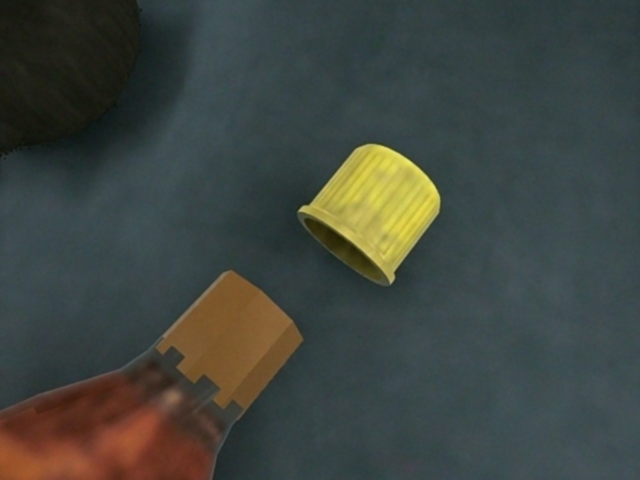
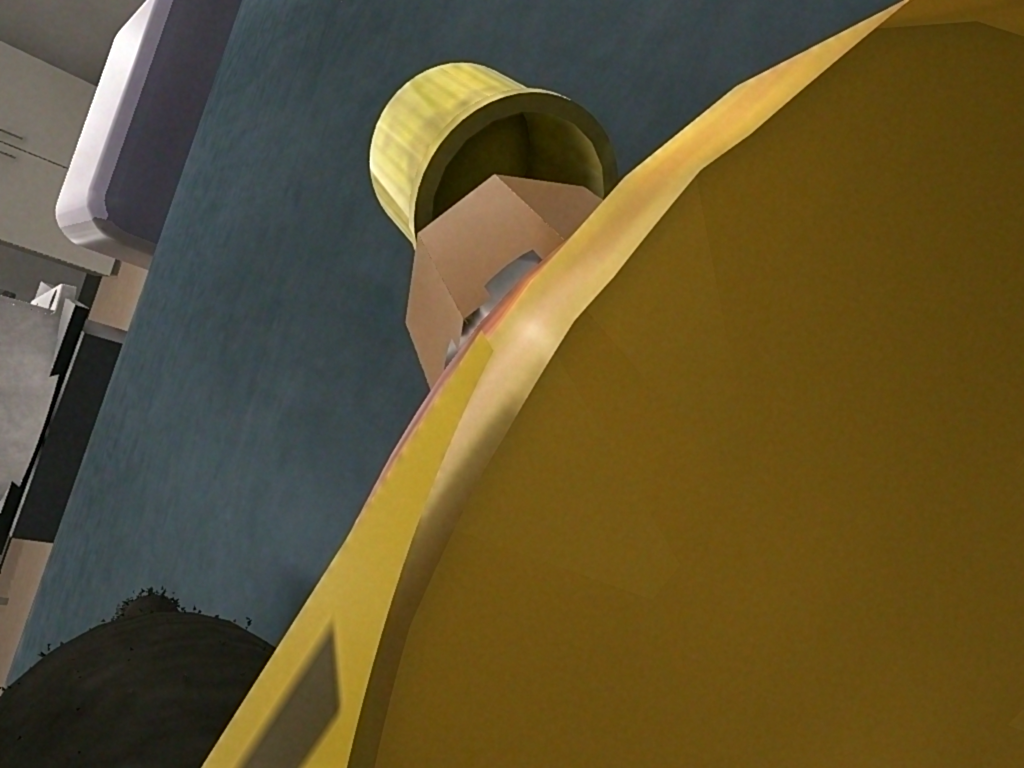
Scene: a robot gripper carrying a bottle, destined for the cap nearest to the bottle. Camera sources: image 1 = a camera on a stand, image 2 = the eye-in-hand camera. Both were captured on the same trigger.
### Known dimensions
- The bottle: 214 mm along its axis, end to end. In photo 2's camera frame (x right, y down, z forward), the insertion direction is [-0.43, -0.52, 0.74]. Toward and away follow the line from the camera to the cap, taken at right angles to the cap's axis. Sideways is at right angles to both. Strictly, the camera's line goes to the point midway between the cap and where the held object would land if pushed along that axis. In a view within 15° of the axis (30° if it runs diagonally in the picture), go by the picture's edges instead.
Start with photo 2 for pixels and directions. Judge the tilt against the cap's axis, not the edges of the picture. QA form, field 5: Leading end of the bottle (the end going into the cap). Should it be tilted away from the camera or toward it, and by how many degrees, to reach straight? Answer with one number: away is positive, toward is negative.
-12°
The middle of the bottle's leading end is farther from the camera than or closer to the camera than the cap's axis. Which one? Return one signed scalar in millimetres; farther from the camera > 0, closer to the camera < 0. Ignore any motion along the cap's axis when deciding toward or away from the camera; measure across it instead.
-10.5
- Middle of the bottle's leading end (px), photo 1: [262, 305]
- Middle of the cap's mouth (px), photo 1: [342, 249]
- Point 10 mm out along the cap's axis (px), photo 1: [320, 277]
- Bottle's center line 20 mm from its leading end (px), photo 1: [205, 369]
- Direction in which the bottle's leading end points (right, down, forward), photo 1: [0.62, -0.70, 0.36]
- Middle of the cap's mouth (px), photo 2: [521, 209]
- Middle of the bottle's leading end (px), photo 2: [518, 288]
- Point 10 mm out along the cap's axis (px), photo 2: [553, 235]
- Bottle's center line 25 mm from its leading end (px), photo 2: [596, 391]
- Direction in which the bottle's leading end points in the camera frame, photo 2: [-0.26, -0.46, 0.85]
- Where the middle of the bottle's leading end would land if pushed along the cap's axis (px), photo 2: [437, 209]
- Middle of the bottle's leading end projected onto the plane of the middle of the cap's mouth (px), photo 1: [325, 227]
